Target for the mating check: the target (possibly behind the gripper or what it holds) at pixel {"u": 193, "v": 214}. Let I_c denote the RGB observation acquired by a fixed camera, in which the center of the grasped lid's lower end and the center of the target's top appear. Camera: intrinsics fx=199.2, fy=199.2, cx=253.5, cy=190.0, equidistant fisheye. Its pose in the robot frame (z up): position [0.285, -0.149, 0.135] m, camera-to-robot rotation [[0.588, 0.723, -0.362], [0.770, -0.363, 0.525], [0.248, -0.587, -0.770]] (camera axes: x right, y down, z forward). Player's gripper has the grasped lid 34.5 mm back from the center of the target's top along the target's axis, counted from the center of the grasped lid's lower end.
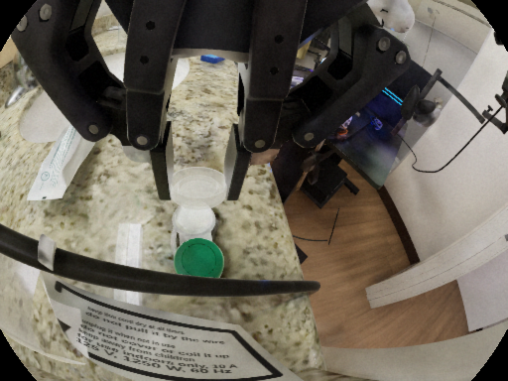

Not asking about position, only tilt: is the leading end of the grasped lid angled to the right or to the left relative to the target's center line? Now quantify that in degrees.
0 deg
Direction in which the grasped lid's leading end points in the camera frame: [-0.18, 0.83, 0.53]
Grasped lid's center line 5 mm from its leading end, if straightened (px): (198, 186)

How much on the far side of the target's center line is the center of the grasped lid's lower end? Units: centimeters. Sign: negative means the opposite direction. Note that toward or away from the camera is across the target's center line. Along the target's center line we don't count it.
-0.50

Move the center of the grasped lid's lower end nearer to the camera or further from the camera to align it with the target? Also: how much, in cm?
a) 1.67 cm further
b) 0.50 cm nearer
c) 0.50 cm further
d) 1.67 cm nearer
c
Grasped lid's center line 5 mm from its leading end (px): (198, 183)

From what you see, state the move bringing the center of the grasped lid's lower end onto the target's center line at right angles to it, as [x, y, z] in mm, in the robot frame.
[-5.6, 0.2, 0.0]

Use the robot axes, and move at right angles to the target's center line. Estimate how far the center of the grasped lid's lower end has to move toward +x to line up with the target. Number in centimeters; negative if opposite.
-0.56

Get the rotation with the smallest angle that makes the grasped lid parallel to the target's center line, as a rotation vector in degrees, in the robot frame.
[9, 17, 0]
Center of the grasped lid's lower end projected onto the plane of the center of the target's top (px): (197, 220)
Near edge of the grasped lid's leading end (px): (198, 210)

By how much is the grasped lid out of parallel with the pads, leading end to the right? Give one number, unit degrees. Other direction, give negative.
-1

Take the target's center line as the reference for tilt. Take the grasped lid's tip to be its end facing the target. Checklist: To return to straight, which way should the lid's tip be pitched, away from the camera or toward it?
The tip should be pitched 20° away from the camera.

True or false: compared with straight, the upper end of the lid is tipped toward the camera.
False
